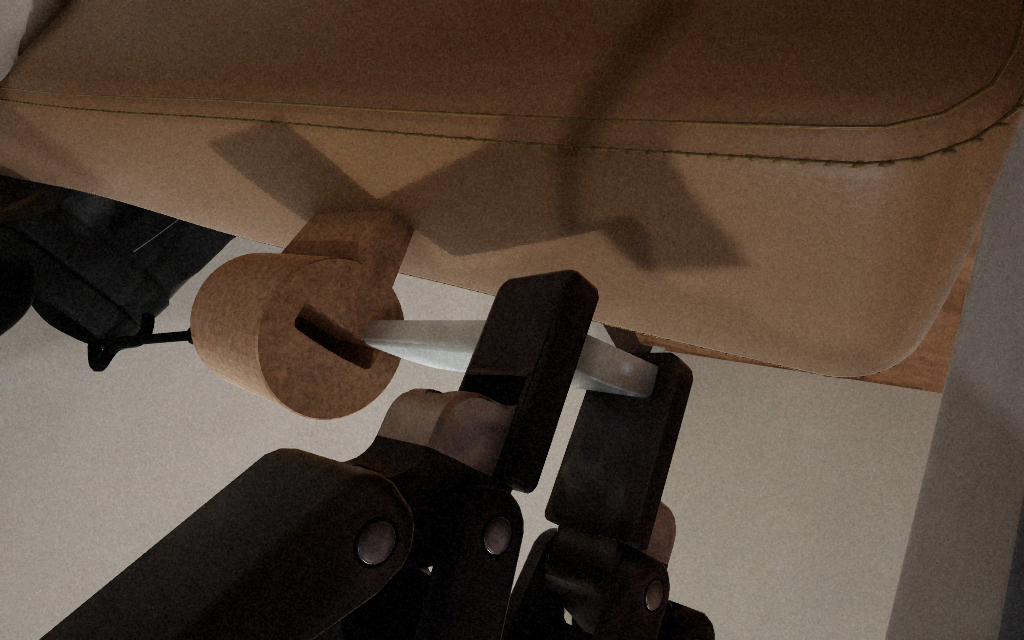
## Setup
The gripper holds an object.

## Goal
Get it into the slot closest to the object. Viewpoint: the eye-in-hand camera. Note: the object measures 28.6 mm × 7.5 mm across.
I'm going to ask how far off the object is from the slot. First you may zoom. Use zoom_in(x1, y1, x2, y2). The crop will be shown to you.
zoom_in(210, 110, 740, 640)
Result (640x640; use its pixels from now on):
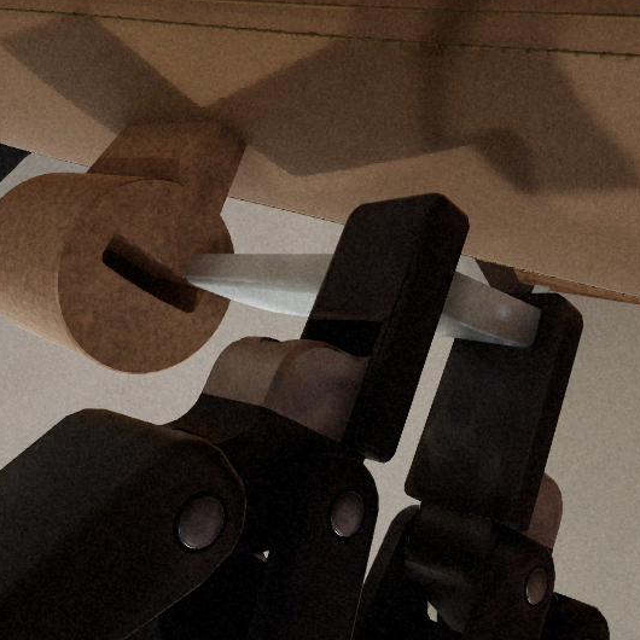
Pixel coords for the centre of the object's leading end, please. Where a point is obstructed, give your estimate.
[236, 286]
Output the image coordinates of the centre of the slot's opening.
[155, 277]
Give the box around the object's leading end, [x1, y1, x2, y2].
[186, 256, 284, 312]
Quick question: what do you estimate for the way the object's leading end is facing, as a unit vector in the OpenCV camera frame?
[-0.57, 0.00, 0.82]
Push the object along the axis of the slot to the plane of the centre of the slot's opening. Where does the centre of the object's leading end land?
[223, 283]
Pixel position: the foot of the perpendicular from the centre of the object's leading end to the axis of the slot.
[167, 280]
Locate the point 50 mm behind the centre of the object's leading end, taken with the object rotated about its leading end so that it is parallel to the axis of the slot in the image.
[376, 318]
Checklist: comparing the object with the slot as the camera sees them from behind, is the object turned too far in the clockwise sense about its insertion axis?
No
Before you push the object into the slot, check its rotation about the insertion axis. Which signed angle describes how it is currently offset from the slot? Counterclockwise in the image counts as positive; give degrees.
+10°
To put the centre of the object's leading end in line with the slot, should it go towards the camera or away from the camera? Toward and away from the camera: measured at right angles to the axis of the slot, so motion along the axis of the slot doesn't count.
Towards
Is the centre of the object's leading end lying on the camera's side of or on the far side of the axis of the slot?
Far side
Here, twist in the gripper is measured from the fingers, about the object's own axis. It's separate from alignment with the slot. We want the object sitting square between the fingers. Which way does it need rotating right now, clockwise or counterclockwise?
It needs rotating clockwise, by 10°.
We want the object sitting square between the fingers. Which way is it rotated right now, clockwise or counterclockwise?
Right now it's rotated counterclockwise, by 10°.
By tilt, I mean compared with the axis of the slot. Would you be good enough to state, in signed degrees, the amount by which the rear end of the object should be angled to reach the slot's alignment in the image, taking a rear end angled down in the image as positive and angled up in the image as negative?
+3°
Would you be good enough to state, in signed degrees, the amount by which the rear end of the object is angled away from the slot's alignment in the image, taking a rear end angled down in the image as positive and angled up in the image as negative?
-3°
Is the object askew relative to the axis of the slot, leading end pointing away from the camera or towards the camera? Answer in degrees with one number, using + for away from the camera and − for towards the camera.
12
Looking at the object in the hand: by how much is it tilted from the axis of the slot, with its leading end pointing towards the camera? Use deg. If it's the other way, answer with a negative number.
-12
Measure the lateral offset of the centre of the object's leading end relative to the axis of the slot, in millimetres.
20 mm
